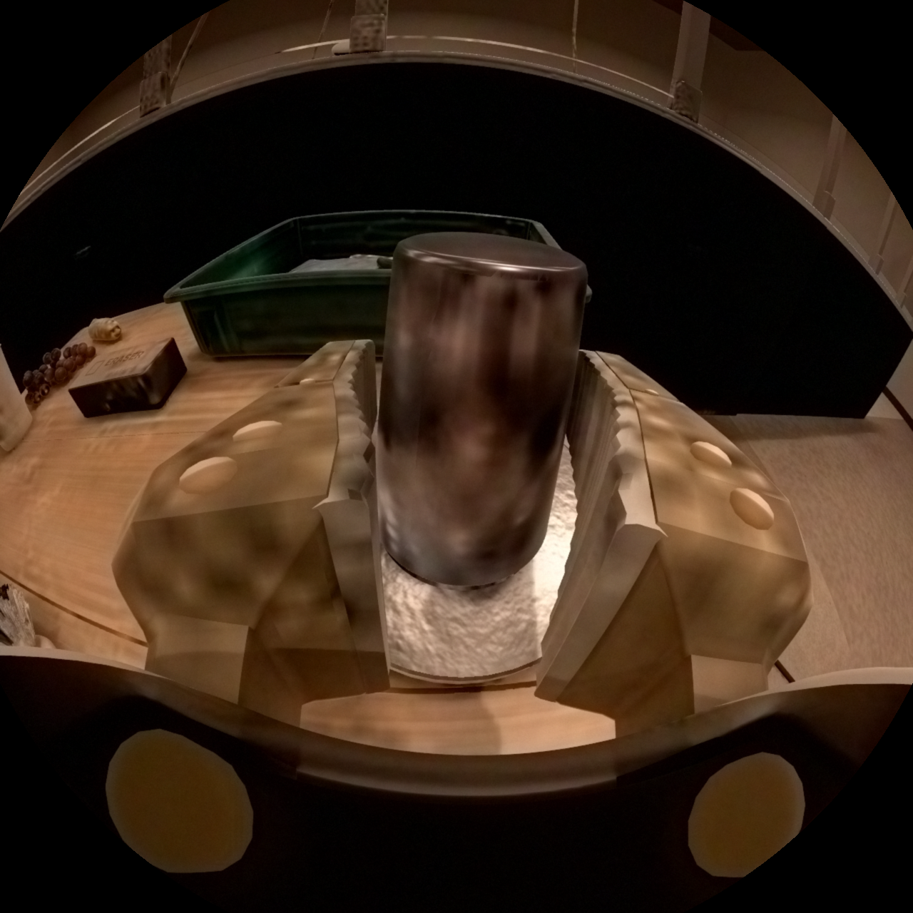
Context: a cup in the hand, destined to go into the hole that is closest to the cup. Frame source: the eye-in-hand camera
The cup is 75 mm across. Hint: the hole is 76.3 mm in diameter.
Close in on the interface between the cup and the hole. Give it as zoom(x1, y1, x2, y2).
zoom(260, 130, 800, 670)
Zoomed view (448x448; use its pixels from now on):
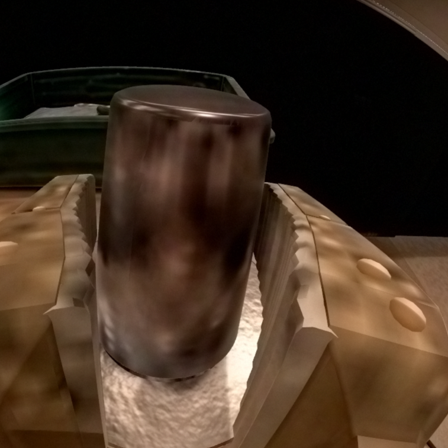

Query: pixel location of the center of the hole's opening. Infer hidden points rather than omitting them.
(165, 316)

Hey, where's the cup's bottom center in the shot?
(166, 312)

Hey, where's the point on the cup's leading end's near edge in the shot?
(157, 378)

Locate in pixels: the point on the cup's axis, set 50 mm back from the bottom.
(176, 233)

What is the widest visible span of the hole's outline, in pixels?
138 px

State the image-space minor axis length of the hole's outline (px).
116 px

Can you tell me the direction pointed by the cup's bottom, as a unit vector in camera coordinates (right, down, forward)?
[-0.07, 0.72, 0.69]

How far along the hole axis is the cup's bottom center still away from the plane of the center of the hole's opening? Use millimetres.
10.3 mm

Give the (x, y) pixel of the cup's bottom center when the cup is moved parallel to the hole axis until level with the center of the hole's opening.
(165, 323)

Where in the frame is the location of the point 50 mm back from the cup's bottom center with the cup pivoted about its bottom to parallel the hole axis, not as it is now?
(175, 241)

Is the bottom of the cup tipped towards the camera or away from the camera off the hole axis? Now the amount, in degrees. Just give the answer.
Towards, 5 degrees

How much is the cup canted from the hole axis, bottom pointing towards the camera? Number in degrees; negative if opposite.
5

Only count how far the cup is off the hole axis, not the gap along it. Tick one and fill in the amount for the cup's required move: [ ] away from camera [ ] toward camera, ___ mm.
Away from camera, 4.3 mm
